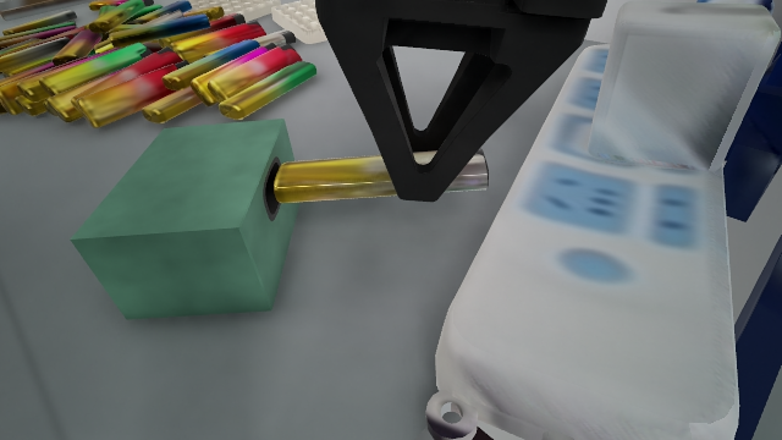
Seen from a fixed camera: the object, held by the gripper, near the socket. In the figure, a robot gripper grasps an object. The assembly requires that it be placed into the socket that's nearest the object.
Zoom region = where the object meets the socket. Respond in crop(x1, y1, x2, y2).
crop(240, 110, 450, 320)
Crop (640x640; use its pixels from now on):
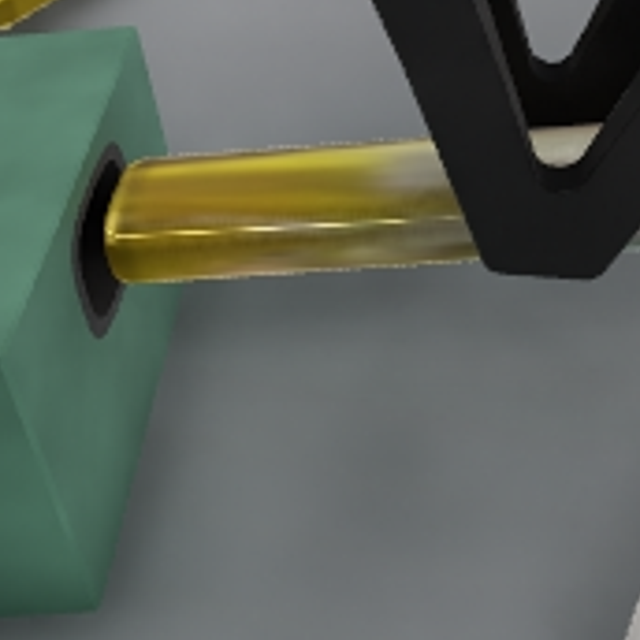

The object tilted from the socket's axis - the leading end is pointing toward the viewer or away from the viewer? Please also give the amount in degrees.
Away, 1 degree

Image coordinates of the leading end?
(120, 220)

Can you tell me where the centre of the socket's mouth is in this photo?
(107, 237)

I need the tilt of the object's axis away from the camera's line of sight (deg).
72 degrees

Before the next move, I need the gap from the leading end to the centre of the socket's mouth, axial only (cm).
0.25 cm

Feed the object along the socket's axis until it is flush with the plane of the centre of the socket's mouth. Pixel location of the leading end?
(101, 221)
